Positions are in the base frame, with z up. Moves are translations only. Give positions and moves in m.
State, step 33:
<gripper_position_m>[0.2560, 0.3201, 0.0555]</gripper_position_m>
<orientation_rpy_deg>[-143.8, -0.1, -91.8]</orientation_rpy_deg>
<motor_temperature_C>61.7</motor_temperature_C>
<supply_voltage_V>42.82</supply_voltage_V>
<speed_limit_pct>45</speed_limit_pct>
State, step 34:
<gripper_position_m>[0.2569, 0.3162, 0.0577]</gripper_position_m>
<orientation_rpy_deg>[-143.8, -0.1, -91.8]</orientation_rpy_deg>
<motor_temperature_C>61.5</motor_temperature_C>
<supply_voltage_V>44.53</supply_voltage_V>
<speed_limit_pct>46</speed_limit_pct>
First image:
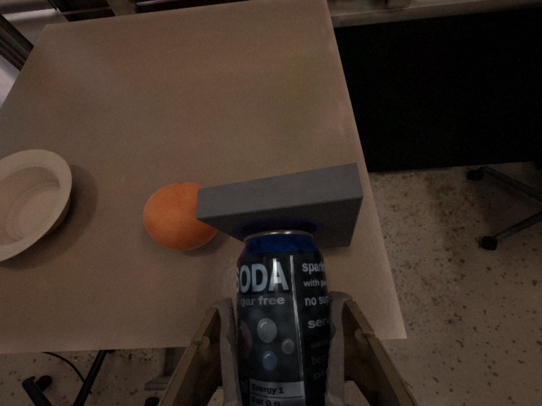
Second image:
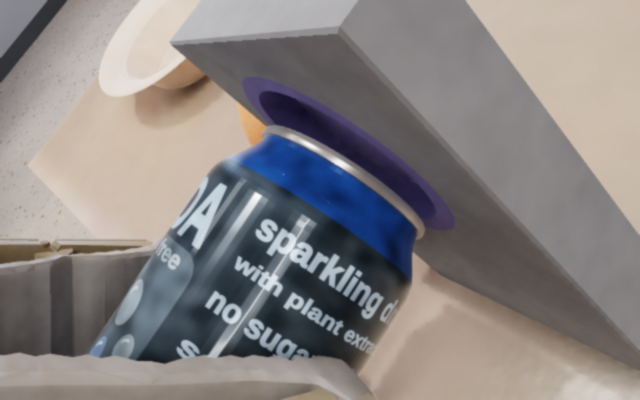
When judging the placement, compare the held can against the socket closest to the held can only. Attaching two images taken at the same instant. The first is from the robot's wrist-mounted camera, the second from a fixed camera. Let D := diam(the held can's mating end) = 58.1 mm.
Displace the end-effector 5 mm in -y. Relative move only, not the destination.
[0.0000, -0.0050, 0.0000]
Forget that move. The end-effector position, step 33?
[0.2560, 0.3201, 0.0555]
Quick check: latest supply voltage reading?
44.53 V
